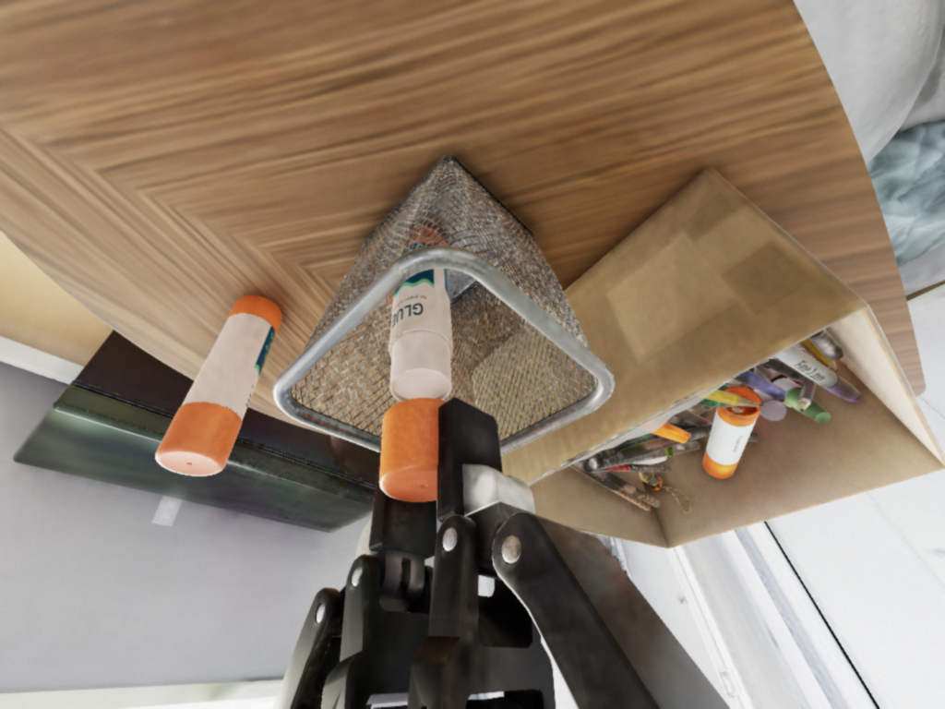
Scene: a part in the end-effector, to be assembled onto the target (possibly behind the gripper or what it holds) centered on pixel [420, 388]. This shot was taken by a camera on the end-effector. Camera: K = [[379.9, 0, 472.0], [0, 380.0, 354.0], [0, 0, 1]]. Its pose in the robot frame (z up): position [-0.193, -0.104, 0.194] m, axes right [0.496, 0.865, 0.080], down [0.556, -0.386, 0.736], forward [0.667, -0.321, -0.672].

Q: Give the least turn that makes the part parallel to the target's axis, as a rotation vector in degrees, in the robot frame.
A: [0, -1, 0]
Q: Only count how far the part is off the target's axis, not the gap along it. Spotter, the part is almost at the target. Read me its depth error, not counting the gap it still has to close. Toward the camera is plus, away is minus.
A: +2.2 mm
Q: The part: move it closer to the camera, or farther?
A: Farther
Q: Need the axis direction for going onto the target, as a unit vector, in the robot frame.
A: [0.00, 0.00, -1.00]
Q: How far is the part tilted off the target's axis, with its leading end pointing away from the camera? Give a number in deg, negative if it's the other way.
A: -1
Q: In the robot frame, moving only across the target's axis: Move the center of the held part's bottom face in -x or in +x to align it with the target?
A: +x
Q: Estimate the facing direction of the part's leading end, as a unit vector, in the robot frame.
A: [-0.02, -0.01, -1.00]
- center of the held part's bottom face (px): (422, 419)
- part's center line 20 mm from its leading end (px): (423, 473)
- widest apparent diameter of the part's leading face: 78 px
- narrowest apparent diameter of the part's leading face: 42 px
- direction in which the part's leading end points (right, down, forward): [-0.09, -0.74, 0.66]
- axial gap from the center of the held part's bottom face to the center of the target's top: 15.7 mm
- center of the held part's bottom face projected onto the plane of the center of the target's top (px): (423, 385)
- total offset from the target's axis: 2.4 mm
